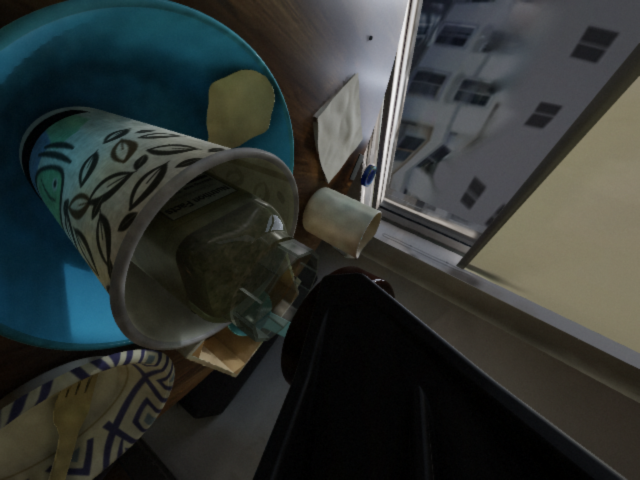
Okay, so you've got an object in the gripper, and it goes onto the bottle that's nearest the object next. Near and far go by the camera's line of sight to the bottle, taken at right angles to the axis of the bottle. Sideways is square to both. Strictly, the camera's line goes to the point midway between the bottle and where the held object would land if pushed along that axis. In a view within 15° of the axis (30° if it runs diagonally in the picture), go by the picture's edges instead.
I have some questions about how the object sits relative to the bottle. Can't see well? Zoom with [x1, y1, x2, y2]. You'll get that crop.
[190, 230, 400, 440]
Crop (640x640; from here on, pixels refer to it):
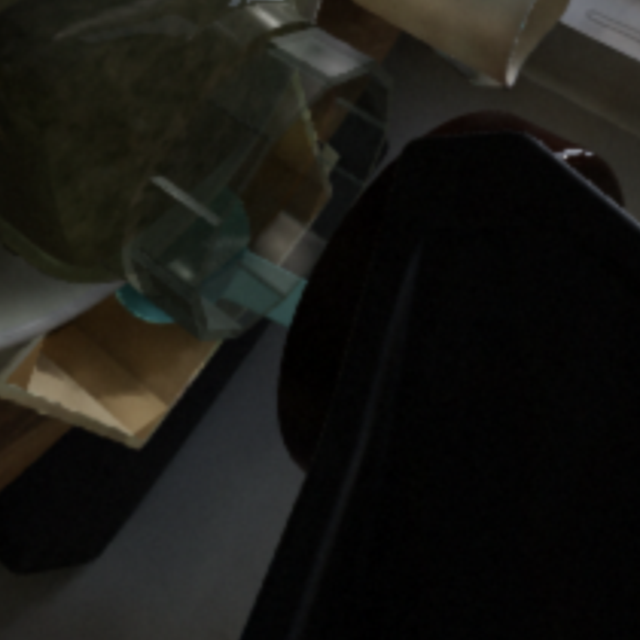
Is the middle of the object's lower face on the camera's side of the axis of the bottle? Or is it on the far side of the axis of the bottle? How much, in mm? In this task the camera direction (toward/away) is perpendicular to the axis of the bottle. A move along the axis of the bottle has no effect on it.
Camera's side, 0.4 mm
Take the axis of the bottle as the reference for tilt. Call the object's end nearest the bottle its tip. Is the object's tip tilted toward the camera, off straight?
No.
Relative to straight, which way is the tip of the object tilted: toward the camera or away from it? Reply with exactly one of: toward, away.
away
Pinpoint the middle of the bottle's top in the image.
(305, 201)
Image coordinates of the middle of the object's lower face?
(432, 293)
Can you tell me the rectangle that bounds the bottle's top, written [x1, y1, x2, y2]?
[190, 62, 394, 341]
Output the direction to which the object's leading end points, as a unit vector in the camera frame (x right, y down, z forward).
[-0.71, -0.29, 0.64]
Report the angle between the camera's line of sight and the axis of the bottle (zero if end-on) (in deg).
70°
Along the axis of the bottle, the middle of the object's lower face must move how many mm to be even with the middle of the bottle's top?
19.1 mm
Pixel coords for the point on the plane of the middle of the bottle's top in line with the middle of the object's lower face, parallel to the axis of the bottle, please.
(302, 205)
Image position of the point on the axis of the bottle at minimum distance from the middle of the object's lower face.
(435, 289)
